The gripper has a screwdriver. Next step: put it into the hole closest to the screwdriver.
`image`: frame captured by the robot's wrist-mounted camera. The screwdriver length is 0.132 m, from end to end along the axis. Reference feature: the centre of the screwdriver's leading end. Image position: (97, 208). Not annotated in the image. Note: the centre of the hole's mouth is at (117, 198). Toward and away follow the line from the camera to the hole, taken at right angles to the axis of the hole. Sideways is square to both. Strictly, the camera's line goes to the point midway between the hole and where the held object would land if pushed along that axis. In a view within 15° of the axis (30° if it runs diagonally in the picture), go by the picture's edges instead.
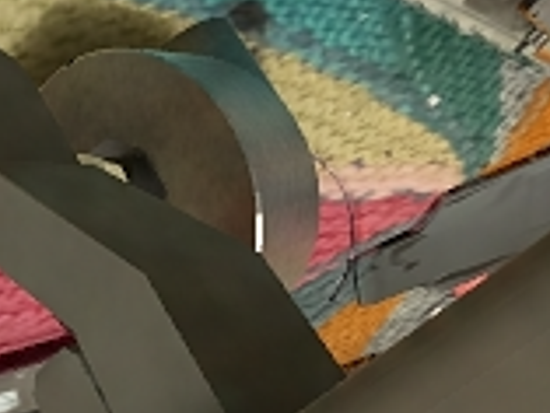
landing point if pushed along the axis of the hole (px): (117, 204)
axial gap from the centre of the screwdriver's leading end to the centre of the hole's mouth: 6 mm
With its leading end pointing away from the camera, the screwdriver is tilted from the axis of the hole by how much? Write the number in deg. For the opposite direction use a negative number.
-2.2
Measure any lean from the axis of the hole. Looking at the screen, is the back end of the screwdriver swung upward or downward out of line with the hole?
upward
